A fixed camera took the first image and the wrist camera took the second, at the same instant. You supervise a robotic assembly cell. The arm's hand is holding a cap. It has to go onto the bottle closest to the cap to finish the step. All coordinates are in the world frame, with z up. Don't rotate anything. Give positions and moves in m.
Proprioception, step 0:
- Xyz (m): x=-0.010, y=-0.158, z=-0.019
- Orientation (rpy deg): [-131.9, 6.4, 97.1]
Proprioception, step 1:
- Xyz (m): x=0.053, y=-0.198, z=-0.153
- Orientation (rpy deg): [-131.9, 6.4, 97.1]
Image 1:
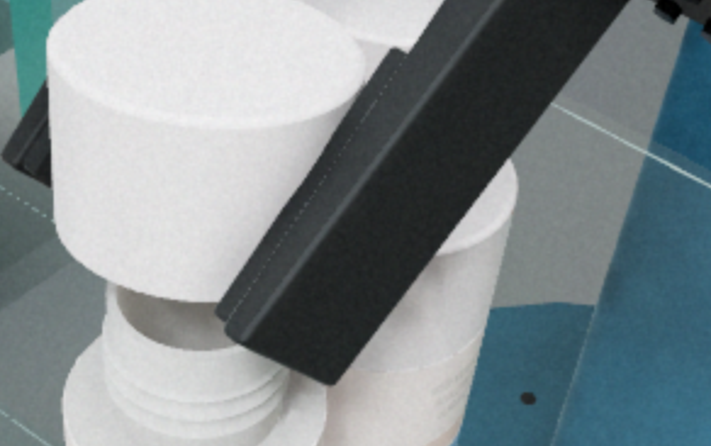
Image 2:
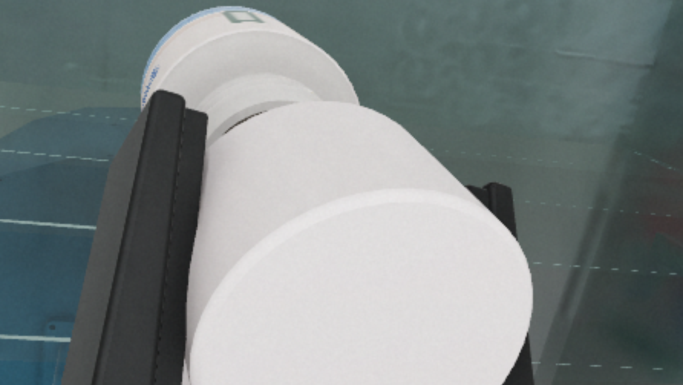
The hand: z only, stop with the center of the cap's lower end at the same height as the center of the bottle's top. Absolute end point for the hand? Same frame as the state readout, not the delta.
x=0.053, y=-0.198, z=-0.163
